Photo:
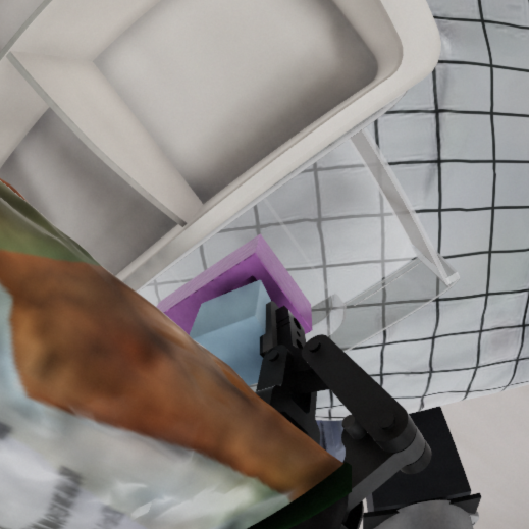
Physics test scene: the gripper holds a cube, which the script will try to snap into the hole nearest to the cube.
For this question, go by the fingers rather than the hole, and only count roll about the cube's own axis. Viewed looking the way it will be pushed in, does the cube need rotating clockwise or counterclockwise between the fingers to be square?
counterclockwise
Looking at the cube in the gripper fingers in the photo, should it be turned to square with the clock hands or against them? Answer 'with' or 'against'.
against
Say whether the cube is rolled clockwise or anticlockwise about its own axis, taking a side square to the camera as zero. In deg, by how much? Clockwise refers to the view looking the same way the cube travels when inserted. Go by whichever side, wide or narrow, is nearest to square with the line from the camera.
36 degrees anticlockwise
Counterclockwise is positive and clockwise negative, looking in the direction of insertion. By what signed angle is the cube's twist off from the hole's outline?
-10°
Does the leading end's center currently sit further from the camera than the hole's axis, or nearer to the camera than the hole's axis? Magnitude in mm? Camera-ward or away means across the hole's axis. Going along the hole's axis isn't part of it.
4.1 mm nearer
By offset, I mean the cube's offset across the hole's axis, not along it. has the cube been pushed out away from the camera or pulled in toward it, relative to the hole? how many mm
pulled in toward the camera, 4.1 mm
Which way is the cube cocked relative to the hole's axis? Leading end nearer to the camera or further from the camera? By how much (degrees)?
1 degree nearer
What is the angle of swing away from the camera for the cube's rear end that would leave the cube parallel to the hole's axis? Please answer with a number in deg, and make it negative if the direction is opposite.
-1
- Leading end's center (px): x=245, y=318
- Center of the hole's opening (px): x=245, y=316
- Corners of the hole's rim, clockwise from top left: x=200, y=308, x=253, y=275, x=291, y=325, x=239, y=354
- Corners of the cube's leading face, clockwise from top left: x=201, y=303, x=260, y=279, x=288, y=332, x=231, y=352
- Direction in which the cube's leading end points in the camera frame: [0.05, -0.50, 0.87]
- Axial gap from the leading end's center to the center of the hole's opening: 8.3 mm
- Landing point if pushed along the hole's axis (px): x=246, y=310
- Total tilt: 2 degrees
